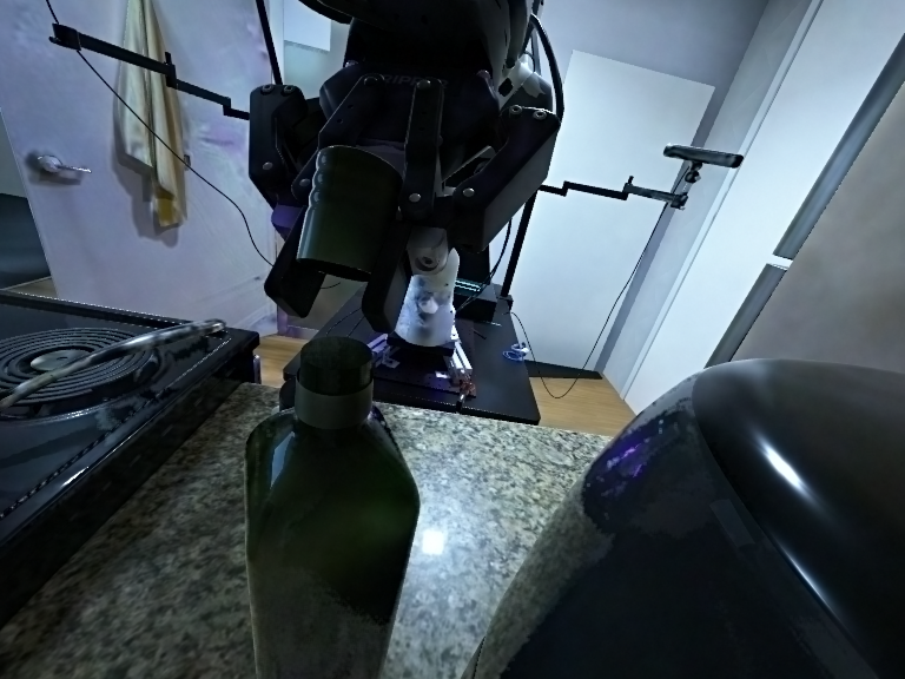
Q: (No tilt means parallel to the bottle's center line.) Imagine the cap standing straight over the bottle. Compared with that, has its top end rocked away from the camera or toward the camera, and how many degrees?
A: Away from the camera, 26 degrees.

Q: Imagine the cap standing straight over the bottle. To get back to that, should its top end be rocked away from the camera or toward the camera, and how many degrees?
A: Toward the camera, 26 degrees.

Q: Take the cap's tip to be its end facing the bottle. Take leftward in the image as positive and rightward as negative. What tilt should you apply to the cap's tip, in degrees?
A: -7°
